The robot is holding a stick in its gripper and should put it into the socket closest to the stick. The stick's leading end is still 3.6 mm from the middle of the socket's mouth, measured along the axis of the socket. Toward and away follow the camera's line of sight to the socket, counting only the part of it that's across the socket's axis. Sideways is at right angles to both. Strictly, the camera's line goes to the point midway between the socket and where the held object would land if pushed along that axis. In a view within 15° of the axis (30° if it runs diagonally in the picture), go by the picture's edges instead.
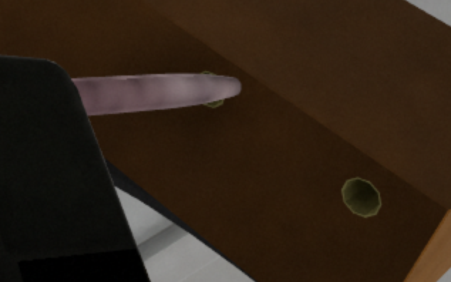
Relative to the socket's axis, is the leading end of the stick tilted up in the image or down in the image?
Down
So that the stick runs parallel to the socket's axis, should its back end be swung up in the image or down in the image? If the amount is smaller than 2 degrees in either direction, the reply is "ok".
Down
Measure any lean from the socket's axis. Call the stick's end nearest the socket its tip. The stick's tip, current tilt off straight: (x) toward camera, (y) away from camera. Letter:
y
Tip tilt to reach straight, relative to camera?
8° toward the camera.
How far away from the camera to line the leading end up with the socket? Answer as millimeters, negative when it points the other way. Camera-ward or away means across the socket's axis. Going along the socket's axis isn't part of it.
7
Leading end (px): [233, 86]
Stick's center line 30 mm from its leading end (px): [91, 96]
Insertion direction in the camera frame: [0.70, -0.25, 0.67]
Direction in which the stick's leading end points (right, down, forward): [0.70, 0.00, 0.71]
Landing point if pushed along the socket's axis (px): [247, 79]
